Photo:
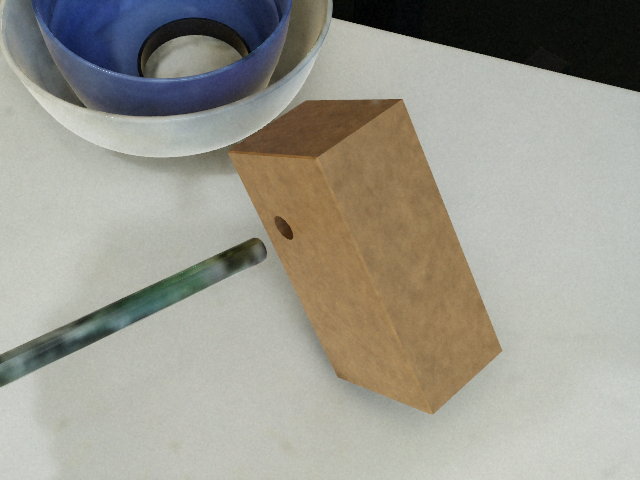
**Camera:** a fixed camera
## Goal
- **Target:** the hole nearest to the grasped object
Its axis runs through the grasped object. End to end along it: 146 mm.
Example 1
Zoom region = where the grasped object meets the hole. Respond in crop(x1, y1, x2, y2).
crop(150, 180, 310, 340)
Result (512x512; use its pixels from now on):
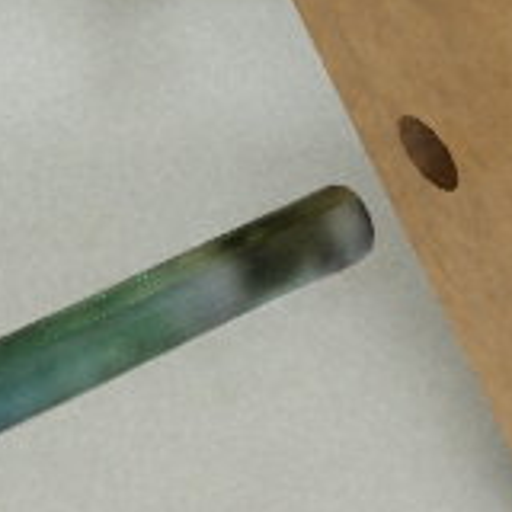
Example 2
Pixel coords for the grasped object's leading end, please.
(355, 217)
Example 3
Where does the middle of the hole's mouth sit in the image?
(428, 153)
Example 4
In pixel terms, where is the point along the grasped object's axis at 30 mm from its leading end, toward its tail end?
(110, 333)
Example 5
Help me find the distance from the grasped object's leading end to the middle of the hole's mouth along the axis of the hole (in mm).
10.0 mm
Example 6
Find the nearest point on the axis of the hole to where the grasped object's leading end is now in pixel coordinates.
(354, 206)
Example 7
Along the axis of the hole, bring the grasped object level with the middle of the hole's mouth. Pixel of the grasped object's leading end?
(428, 165)
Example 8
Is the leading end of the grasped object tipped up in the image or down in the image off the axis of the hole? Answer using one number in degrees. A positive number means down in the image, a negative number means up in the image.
9.1
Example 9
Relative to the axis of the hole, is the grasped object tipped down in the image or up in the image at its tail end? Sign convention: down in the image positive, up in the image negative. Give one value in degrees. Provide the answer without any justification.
-9.1
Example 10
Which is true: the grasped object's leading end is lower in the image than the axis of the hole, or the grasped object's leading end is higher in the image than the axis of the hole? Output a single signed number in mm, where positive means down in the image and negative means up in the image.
1.0
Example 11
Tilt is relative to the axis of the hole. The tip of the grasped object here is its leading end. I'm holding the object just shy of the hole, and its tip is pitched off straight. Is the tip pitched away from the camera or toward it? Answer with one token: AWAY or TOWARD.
AWAY
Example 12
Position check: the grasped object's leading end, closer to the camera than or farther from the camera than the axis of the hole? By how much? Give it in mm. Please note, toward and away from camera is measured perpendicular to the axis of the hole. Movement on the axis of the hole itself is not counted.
farther, 1.6 mm
